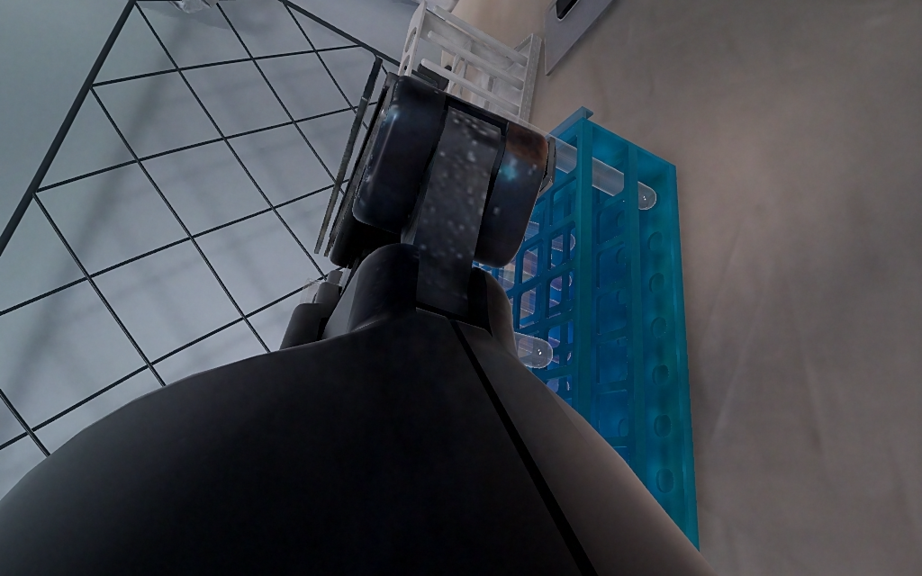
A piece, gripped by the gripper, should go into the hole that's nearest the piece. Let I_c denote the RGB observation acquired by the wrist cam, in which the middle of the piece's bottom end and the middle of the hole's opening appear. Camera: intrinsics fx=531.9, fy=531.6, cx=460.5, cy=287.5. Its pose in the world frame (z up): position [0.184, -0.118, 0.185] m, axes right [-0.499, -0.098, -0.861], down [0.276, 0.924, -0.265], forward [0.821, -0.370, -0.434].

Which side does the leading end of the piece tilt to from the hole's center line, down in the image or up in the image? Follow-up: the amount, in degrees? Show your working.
Leading end at (549, 356)
50 mm back along its center line: (440, 328)
If it were straight, that would be at (441, 327)
The difference has a component of 1.6 px down in the image
At about 2.75 px/mm, that's 1.6 / 2.75 = 0.6 mm
Its back end leans asin(0.6 / 50) = 1° that way, so its leading end points up in the image
=> 1° up

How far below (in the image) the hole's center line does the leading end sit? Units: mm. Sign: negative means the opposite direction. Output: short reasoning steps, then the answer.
Leading end at (549, 356), hole at (557, 345)
Gap along the axis ≈ 2.4 mm
Pushed straight in, it lands at (554, 357)
Its miss has a component of 13.0 px down in the image
Scale that way ≈ 2.46 px/mm
Offset = 13.0 / 2.46 = 5.3 mm
=> +5.3

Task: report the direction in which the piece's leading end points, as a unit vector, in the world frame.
[-0.02, 0.00, -1.00]

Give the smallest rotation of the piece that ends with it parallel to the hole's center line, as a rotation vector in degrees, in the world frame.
[0, -1, 0]

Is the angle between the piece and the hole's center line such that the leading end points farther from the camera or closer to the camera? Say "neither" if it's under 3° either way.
neither

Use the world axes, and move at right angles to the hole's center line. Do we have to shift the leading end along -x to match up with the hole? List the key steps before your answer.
Move down in the image ≈ -5.3 mm, along [0.34, 0.94, 0.00]
Move farther from the camera ≈ 0.1 mm, along [0.94, -0.34, 0.00]
x: -5.3 × 0.34 + 0.1 × 0.94 = -1.7 mm
=> Yes

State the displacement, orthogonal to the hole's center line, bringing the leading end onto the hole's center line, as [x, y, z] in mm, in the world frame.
[-1.7, -5.0, 0.0]
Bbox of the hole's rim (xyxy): [542, 318, 573, 371]
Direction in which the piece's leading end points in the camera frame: [0.87, 0.26, 0.42]
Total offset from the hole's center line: 5.3 mm
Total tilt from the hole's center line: 1°
